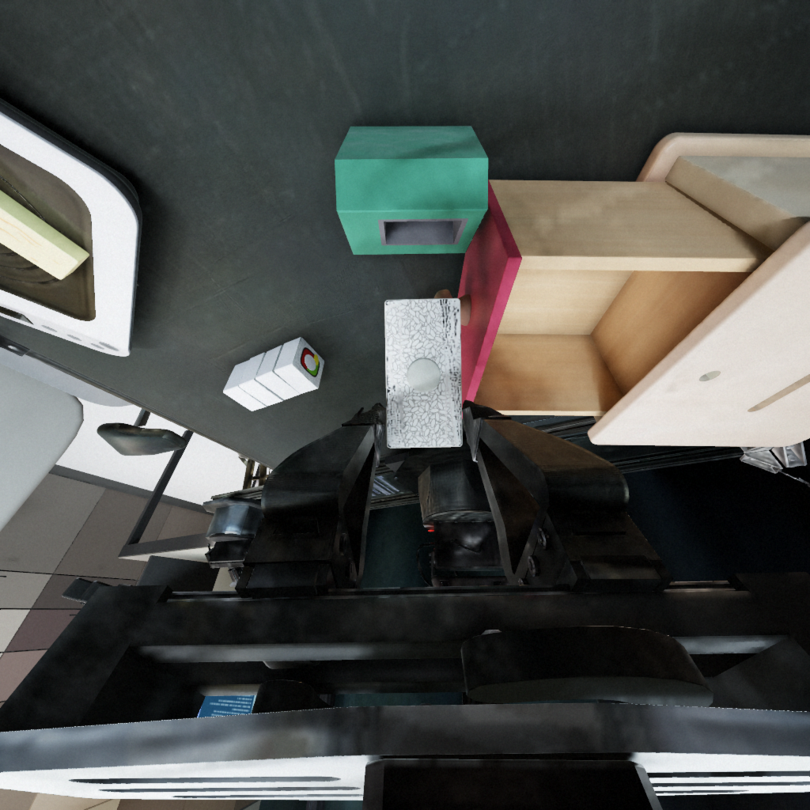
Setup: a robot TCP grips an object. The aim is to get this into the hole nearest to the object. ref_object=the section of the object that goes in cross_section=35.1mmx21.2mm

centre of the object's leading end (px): (421, 304)
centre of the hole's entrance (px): (421, 233)
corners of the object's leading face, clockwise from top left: (384, 299), (460, 297), (453, 308), (387, 310)
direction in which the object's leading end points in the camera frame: [-0.02, -1.00, -0.10]
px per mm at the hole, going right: 2.0
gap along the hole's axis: 0.0346 m
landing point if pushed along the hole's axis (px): (420, 230)
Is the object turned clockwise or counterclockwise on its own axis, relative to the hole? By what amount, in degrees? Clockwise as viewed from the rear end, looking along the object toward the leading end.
counterclockwise, 1°
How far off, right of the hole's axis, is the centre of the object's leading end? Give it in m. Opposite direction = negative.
-0.0005
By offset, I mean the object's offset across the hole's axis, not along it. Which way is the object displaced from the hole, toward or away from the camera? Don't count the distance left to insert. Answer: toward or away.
toward
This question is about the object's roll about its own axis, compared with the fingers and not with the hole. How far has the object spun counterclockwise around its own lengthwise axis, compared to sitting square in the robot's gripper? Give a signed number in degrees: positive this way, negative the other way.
0
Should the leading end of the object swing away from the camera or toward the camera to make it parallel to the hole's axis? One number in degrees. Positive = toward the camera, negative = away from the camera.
0
